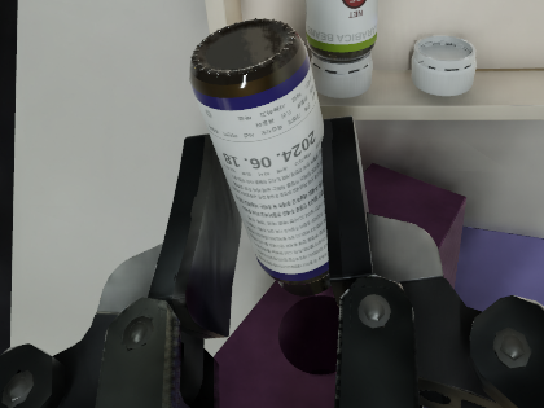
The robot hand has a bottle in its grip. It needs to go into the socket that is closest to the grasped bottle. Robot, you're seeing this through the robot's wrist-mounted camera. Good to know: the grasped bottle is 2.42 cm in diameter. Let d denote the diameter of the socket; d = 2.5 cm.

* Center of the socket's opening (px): (320, 332)
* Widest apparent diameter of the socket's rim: 84 px
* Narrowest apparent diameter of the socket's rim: 79 px
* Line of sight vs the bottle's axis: 37°
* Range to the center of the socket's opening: 17.3 cm
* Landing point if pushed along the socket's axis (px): (312, 336)
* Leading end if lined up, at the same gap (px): (317, 261)
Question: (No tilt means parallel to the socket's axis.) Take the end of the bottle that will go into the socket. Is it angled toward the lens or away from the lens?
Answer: Away from the lens
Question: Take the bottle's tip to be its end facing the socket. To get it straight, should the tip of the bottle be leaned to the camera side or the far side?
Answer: Lean it 4° to the camera side.
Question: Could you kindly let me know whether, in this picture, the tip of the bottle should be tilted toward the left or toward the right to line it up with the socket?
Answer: The tip should be tilted toward the left.
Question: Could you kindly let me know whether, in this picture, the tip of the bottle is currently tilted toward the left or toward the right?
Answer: The tip is tilted toward the right.
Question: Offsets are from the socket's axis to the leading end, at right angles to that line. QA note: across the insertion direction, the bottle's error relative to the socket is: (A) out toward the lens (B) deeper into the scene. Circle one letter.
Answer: A
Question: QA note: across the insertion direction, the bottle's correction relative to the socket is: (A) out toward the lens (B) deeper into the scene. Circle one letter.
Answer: B
